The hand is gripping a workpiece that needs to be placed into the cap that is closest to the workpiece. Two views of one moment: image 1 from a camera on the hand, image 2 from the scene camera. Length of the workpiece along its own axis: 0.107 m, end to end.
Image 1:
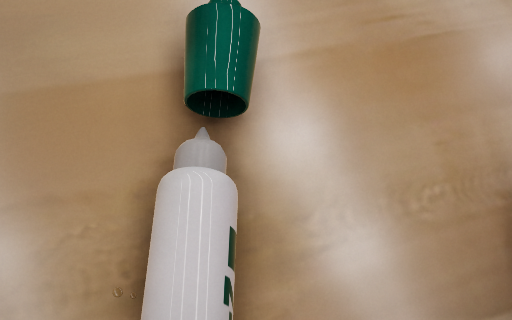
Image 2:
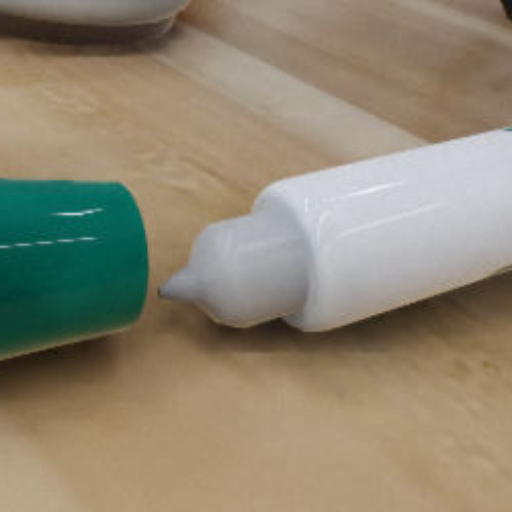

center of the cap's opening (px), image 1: [216, 104]
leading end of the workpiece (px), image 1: [203, 128]
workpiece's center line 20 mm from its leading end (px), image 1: [196, 204]
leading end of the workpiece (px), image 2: [159, 293]
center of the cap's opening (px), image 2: [119, 253]
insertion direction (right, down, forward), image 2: [-0.89, 0.00, -0.46]
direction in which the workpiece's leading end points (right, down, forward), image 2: [-0.91, 0.16, -0.38]
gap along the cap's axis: 4.5 mm
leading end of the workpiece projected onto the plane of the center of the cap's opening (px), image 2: [120, 299]
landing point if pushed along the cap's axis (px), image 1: [204, 110]
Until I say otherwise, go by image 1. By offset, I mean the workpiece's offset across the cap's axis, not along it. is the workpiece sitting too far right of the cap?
no
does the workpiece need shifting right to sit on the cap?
yes
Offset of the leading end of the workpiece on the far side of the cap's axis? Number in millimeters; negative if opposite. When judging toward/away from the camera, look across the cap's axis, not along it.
+3.9
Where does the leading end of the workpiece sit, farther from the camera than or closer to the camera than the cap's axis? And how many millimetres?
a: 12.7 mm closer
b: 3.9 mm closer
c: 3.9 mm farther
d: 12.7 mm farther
c
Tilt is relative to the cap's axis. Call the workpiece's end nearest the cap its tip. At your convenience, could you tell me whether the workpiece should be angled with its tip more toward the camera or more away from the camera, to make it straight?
Toward
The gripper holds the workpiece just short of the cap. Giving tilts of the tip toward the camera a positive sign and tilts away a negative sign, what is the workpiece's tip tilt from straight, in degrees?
-10°
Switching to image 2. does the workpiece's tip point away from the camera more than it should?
yes
